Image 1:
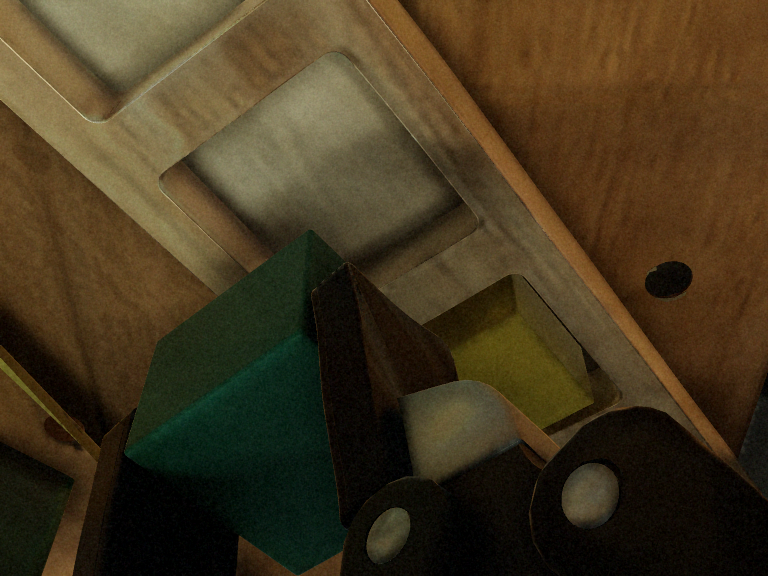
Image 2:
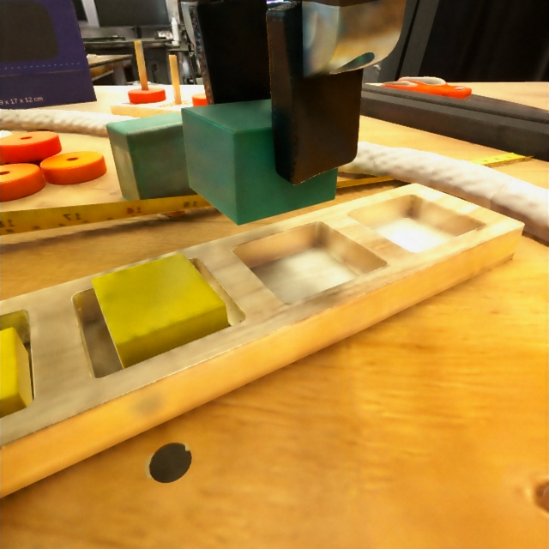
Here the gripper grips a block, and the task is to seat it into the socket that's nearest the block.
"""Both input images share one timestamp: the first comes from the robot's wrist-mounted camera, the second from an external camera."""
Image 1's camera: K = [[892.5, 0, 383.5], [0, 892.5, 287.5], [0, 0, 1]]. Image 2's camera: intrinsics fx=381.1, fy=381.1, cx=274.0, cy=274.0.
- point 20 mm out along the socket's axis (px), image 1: [315, 276]
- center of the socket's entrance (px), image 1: [321, 203]

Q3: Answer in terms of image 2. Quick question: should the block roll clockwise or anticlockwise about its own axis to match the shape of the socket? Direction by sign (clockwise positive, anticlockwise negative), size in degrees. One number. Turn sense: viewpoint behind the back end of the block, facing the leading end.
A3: 3
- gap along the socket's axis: 20.6 mm

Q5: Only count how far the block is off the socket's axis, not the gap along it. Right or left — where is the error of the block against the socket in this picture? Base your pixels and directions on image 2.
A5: Left
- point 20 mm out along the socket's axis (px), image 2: [307, 199]
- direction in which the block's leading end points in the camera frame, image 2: [-0.02, 0.83, 0.56]
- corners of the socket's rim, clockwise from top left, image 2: [227, 247], [319, 220], [390, 264], [285, 305]
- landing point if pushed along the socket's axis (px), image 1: [314, 275]

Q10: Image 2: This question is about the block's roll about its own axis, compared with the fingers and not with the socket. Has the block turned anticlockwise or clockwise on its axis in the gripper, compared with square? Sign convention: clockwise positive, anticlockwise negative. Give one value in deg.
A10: -1
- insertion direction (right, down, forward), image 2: [0.02, 0.83, 0.56]
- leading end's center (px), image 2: [260, 193]

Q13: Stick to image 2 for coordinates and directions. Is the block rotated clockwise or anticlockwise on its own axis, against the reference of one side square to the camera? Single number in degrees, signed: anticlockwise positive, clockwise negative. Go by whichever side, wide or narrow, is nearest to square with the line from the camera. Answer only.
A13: 32
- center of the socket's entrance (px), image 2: [305, 255]
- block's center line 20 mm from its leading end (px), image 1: [299, 447]

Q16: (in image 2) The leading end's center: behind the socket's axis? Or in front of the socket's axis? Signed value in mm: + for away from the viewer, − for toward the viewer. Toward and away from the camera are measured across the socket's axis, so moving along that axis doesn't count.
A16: 3.0
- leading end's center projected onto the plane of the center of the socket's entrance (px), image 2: [262, 251]

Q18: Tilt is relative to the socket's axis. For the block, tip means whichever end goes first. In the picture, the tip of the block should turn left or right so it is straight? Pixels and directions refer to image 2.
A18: right

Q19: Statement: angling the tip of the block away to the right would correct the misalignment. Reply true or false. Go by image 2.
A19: true
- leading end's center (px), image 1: [308, 354]
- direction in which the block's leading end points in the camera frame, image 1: [-0.01, -0.57, 0.82]
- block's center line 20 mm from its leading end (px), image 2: [260, 126]
